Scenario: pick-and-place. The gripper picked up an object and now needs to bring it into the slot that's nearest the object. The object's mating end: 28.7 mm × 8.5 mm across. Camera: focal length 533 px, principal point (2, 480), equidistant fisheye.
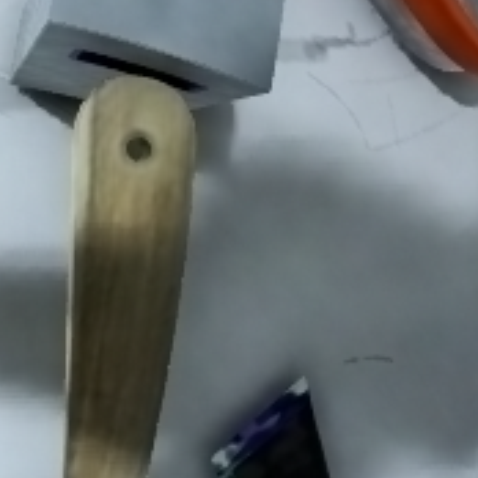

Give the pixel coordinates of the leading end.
(137, 78)

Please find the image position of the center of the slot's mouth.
(138, 70)

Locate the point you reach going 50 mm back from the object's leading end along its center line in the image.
(126, 275)

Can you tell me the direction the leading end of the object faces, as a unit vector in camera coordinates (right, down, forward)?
[0.02, -0.85, -0.52]

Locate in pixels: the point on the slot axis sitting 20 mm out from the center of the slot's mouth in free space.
(124, 145)

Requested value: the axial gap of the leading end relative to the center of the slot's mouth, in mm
3 mm

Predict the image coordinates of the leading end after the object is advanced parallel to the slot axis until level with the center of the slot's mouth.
(139, 69)

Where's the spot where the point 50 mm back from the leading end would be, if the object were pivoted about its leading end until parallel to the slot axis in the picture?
(99, 272)

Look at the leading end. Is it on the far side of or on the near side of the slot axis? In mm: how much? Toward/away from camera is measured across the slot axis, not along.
Hard to tell from this view: somewhere between 9 mm to the near side and 2 mm to the far side. I'd look again from closer, or from another side.

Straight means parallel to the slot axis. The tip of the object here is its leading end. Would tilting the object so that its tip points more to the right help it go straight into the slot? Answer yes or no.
yes

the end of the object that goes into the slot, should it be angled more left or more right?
right

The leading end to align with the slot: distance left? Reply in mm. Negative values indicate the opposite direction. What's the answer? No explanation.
0

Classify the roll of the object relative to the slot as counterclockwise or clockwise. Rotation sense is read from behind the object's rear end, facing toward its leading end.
counterclockwise
